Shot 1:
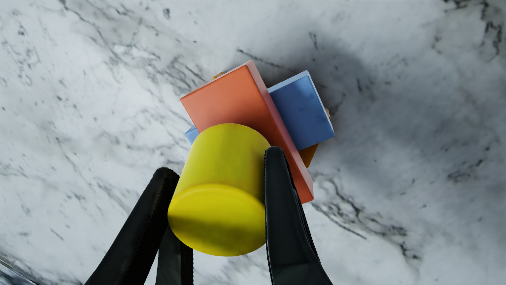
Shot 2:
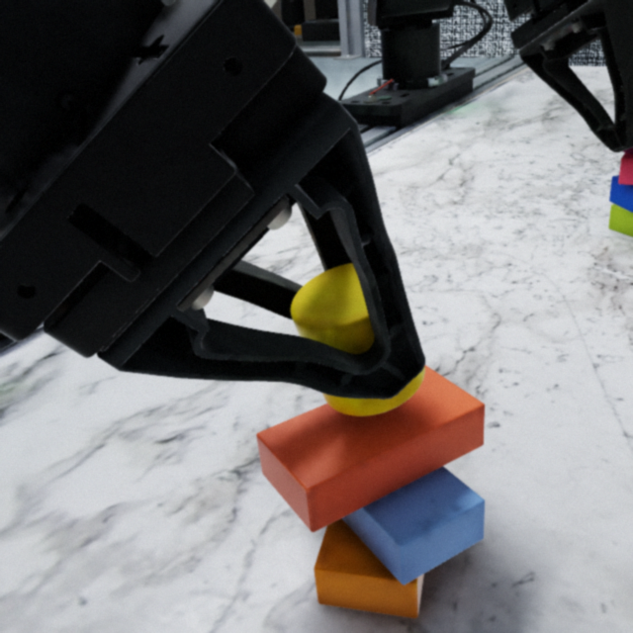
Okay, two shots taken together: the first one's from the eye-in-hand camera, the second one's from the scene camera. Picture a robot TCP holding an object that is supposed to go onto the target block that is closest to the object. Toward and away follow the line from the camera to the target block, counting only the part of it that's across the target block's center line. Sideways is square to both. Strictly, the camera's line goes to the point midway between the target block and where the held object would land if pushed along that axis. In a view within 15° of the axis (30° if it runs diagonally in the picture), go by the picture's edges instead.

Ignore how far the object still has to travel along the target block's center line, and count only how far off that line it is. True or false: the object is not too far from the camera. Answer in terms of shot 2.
False
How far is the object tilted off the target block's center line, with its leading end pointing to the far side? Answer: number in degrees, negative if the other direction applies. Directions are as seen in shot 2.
7
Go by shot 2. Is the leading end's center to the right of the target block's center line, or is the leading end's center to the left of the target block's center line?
Right
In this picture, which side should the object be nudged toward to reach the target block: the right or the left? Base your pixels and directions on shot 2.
It should be nudged toward the left.
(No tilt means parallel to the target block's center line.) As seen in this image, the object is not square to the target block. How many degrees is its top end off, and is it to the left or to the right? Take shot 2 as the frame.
12 degrees, to the left
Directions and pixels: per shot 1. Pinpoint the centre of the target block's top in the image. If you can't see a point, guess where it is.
(248, 151)
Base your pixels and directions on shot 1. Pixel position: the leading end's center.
(232, 157)
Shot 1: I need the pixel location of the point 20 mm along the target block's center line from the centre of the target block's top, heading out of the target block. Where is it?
(239, 176)
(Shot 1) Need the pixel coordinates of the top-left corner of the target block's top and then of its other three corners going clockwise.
(178, 99), (246, 63), (315, 200), (251, 222)
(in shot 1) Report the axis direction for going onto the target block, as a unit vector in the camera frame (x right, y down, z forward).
[0.15, -0.38, 0.91]
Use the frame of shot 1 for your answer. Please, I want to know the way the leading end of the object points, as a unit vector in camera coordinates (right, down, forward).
[0.05, -0.57, 0.82]
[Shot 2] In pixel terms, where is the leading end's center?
(373, 380)
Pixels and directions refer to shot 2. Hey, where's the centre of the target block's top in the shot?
(371, 418)
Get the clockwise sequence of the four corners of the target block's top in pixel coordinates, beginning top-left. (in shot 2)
(254, 432), (422, 361), (487, 403), (306, 491)
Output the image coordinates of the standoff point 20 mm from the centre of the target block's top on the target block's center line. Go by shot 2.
(367, 358)
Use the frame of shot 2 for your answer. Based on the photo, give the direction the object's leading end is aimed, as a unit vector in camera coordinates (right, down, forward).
[0.30, 0.79, 0.54]
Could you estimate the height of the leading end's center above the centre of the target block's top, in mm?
9.9
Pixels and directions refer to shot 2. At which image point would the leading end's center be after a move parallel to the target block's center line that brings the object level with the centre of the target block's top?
(375, 408)
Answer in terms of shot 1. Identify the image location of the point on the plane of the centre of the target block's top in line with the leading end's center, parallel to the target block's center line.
(237, 146)
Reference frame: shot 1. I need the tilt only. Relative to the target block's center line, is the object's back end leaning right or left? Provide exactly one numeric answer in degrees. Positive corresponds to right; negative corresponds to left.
10
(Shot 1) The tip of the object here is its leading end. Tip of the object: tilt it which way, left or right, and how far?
10° to the right
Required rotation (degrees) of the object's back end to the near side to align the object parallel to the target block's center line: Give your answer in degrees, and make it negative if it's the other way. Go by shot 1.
10
